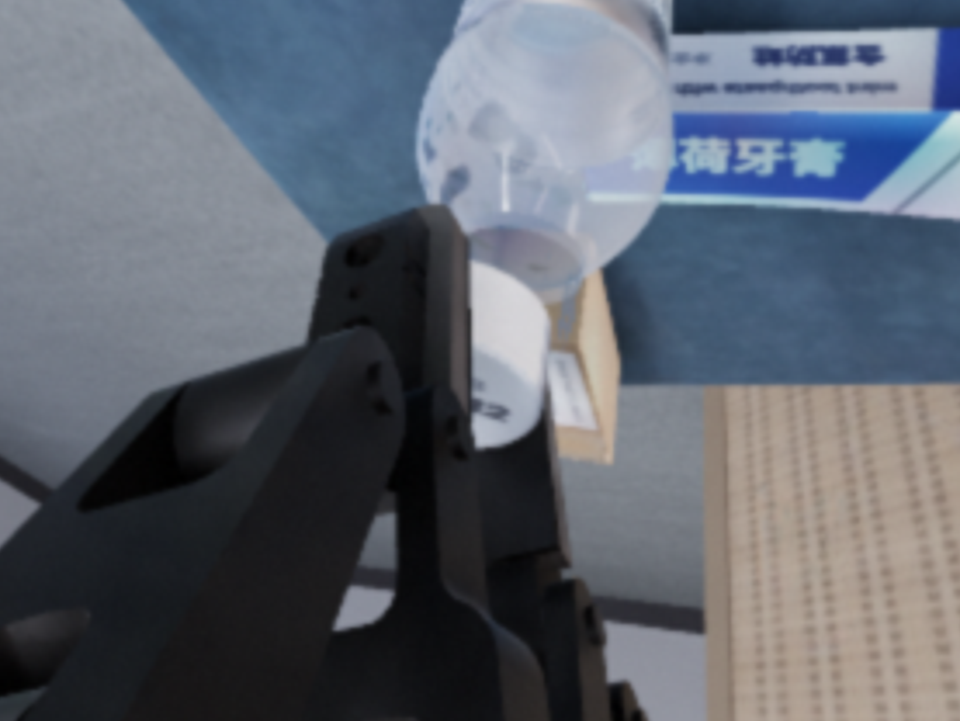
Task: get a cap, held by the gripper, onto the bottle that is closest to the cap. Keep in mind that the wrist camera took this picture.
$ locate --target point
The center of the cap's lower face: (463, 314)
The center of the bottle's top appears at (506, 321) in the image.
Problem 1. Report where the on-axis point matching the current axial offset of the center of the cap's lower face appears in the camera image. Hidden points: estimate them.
(499, 357)

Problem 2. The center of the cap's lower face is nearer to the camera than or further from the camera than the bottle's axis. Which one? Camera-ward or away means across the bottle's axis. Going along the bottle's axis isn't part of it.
nearer

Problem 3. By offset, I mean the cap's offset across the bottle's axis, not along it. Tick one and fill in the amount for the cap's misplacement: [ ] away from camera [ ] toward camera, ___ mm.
Toward camera, 12 mm

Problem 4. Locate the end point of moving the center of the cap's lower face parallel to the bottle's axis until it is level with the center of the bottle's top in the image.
(472, 278)

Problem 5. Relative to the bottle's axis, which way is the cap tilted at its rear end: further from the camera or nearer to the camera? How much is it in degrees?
nearer, 7°

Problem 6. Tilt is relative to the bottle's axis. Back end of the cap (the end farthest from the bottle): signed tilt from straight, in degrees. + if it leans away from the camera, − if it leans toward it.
-7°

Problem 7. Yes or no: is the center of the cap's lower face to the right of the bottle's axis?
no

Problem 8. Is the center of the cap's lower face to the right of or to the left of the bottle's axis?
left
